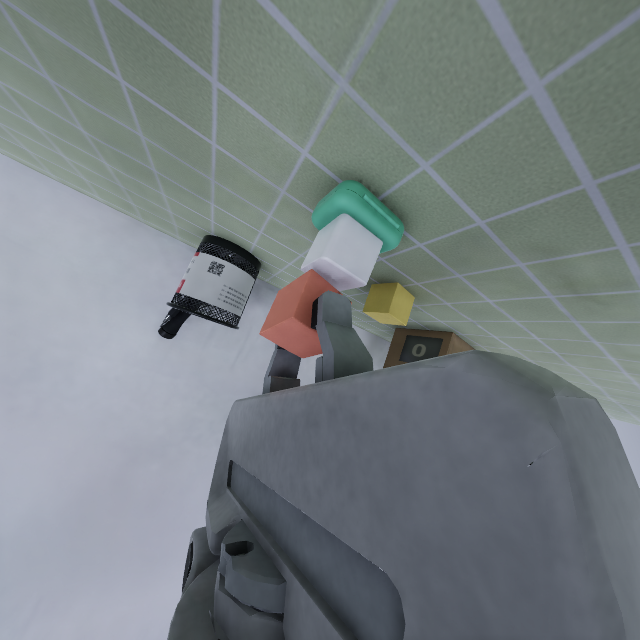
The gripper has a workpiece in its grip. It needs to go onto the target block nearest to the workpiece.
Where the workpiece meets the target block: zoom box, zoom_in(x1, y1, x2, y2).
zoom_in(260, 220, 390, 350)
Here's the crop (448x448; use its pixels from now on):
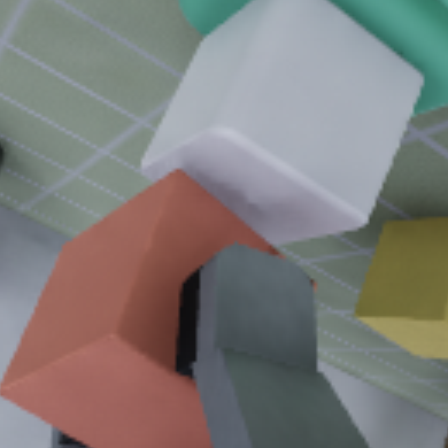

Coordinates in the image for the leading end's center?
(188, 262)

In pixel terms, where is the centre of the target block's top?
(247, 199)

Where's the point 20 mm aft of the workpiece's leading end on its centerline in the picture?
(160, 351)

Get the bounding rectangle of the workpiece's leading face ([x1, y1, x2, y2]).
[63, 166, 319, 334]

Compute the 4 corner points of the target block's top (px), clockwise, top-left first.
(130, 172), (216, 128), (379, 228), (269, 249)

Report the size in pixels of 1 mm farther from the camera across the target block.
2.1

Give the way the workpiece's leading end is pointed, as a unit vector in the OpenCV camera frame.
[0.23, -0.83, 0.52]

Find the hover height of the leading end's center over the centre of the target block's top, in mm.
11

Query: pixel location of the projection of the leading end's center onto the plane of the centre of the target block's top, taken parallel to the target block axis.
(208, 211)

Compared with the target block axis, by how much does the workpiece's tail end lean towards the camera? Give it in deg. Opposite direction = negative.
+21

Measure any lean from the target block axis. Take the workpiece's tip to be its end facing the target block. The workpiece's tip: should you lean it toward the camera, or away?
toward

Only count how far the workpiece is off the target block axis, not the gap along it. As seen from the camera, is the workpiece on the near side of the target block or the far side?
far

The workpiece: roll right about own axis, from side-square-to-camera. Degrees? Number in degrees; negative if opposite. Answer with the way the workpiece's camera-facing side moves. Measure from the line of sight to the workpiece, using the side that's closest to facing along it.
+31

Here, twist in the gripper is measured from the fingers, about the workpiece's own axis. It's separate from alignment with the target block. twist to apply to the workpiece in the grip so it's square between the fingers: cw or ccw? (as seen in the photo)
ccw

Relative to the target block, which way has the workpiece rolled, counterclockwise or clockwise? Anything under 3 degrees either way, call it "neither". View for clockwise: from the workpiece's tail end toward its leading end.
clockwise

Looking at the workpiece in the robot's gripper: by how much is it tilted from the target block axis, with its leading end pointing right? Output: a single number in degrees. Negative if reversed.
-3

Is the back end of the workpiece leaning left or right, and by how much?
Right, 3°
